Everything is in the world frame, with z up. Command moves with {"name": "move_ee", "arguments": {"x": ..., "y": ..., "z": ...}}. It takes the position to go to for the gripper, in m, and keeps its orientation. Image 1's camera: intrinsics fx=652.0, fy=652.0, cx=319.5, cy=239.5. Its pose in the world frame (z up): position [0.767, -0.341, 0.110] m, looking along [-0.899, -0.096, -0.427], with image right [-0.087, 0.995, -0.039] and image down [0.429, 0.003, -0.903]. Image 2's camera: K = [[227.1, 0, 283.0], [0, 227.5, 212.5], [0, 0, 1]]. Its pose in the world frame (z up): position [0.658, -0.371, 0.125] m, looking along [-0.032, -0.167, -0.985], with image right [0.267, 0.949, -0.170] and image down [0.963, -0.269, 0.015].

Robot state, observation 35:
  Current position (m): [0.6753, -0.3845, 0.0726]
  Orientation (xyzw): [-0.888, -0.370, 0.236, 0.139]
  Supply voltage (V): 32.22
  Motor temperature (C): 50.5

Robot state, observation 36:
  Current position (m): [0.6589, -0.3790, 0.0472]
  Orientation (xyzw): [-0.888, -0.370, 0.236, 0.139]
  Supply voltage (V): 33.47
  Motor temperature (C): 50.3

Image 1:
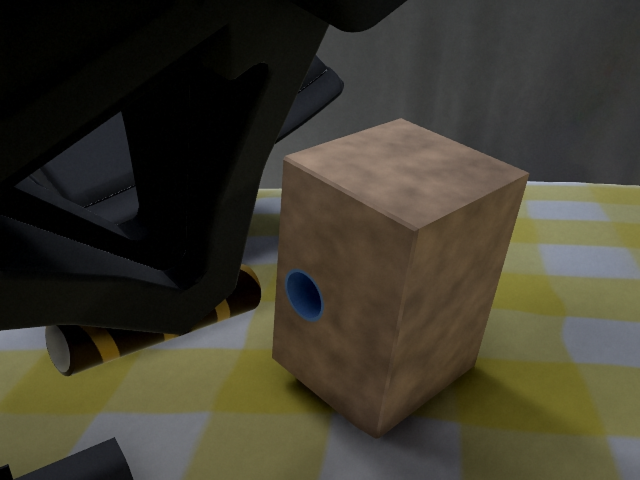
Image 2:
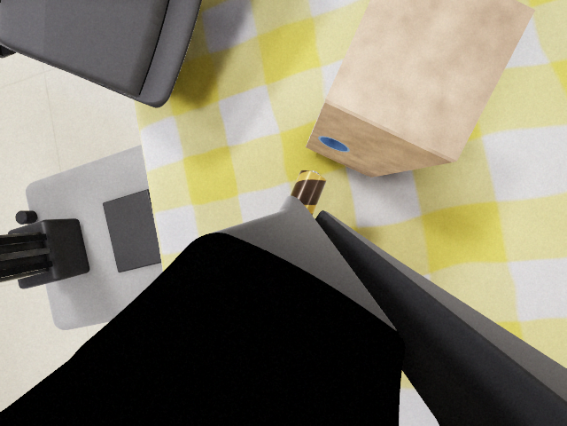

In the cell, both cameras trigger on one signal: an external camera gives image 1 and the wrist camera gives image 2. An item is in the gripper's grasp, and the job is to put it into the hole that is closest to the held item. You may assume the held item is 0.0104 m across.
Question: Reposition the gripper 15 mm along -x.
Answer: {"name": "move_ee", "arguments": {"x": 0.6439, "y": -0.3790, "z": 0.0472}}
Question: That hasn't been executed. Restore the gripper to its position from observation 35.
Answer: {"name": "move_ee", "arguments": {"x": 0.6753, "y": -0.3845, "z": 0.0726}}
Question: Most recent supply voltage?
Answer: 33.47 V
